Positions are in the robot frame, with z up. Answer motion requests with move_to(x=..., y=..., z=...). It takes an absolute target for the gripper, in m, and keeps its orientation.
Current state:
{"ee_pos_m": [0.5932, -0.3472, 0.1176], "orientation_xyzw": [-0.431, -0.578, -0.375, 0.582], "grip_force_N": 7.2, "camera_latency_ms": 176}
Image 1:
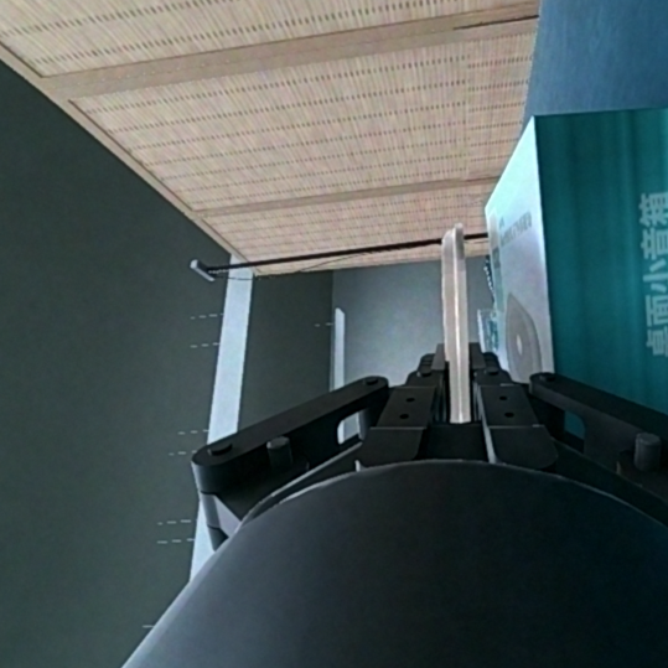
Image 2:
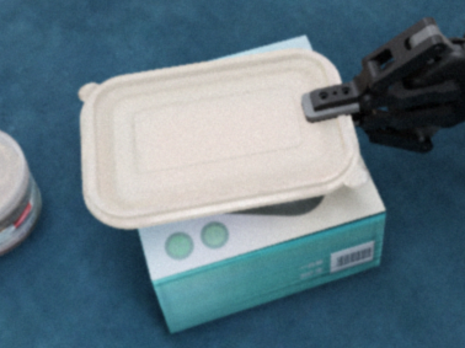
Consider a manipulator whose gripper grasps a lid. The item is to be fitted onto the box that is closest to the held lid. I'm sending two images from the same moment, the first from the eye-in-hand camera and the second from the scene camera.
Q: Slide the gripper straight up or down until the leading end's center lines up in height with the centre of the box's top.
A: move_to(x=0.5932, y=-0.3472, z=0.0885)

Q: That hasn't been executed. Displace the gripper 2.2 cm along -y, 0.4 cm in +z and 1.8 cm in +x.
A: move_to(x=0.6112, y=-0.3692, z=0.1216)
